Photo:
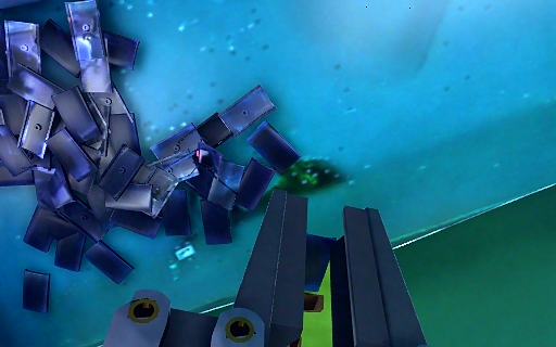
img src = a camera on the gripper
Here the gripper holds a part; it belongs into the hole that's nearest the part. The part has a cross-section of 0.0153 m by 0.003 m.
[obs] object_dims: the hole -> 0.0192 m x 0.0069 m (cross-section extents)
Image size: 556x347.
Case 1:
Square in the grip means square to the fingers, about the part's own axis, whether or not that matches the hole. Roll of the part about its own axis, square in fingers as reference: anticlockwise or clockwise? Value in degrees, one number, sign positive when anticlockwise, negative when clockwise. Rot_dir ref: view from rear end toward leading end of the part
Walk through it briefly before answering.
Across its leading end, its midline runs from (281, 283) to (318, 291)
Square in the fingers, that would run from (281, 283) to (318, 291)
So it's rolled about 0°
Answer: 0

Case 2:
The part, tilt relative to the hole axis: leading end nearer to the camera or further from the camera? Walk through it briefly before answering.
If it were straight, the part would be seen about 32° from end-on
It's seen about 45° from end-on
Its rear end leans 45 - 32 = 13° further from the camera, so its leading end points nearer to the camera
Answer: nearer

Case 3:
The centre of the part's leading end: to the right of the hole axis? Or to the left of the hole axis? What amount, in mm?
right, 0.5 mm

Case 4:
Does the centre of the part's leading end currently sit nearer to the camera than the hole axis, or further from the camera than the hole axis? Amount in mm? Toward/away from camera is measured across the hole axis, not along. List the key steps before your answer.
Leading end at (299, 287), hole at (294, 300)
Gap along the axis ≈ 3.3 mm
Pushed straight in, it lands at (298, 291)
Its miss has a component of 9.3 px further from the camera
Scale that way ≈ 2.21 px/mm
Offset = 9.3 / 2.21 = 4.2 mm
Answer: further, 4.2 mm

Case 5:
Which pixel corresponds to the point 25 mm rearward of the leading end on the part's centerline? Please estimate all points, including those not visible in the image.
(314, 241)

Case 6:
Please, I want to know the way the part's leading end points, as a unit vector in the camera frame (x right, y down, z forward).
[-0.19, 0.84, 0.51]

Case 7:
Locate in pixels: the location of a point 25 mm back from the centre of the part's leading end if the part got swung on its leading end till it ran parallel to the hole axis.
(310, 251)
